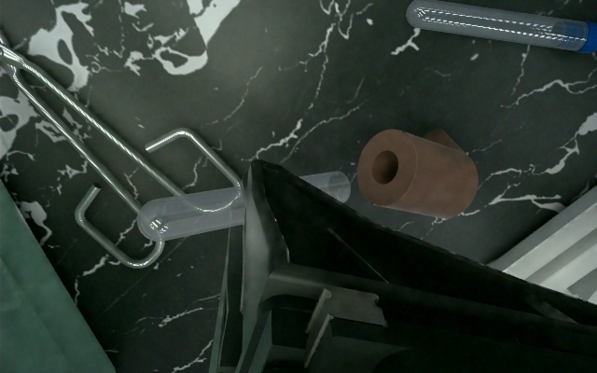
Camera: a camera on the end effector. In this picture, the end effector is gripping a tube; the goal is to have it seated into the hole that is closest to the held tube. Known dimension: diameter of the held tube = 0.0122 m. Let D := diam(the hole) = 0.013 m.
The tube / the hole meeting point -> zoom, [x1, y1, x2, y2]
[290, 130, 440, 280]
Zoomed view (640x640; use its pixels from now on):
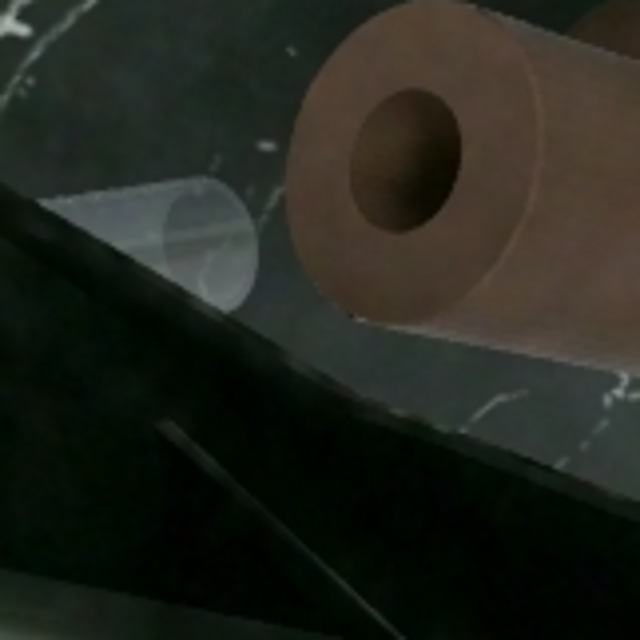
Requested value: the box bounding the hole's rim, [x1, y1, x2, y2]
[349, 89, 461, 233]
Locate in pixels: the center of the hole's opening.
(404, 160)
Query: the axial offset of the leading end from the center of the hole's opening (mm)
15 mm
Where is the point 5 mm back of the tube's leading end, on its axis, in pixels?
(165, 253)
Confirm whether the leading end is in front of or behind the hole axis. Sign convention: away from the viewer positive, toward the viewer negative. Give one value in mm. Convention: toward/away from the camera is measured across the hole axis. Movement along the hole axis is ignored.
6
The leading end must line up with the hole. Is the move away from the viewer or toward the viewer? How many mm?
toward, 6 mm
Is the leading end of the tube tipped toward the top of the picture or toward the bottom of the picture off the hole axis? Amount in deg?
up, 15°
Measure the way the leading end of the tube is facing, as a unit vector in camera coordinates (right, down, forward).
[0.75, -0.13, 0.65]
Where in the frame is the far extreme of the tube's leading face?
(156, 234)
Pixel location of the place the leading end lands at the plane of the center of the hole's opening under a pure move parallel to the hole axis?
(324, 271)
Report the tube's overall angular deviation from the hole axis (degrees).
16°
